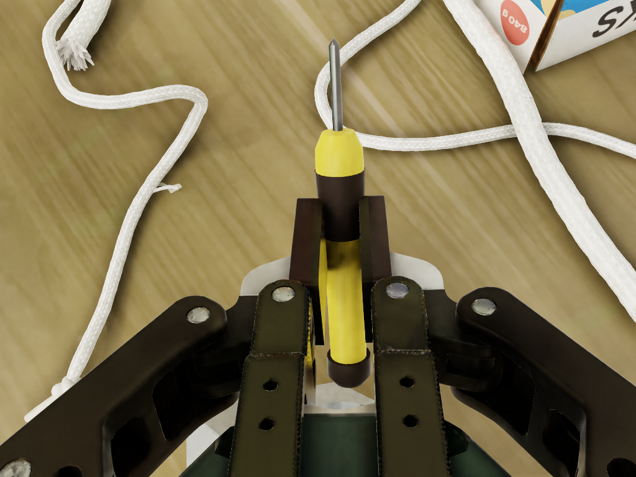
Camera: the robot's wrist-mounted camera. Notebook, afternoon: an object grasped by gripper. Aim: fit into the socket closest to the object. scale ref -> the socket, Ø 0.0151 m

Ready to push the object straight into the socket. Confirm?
Not yet. Tilt the object's back end 3.1 deg right and 17.0 deg away from the camera, pivoting on its leading end. Shift the object 1.6 mm left and 2.1 mm toward the camera. Then slide it straight in.
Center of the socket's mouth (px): (344, 409)
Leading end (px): (349, 378)
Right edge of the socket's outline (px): (368, 410)
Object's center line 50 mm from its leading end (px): (342, 232)
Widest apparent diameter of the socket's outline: 48 px
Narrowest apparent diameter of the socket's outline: 17 px
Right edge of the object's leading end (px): (368, 378)
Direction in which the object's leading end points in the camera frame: [0.06, 0.92, 0.38]
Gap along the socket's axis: 9.3 mm
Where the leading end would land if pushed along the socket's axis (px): (349, 407)
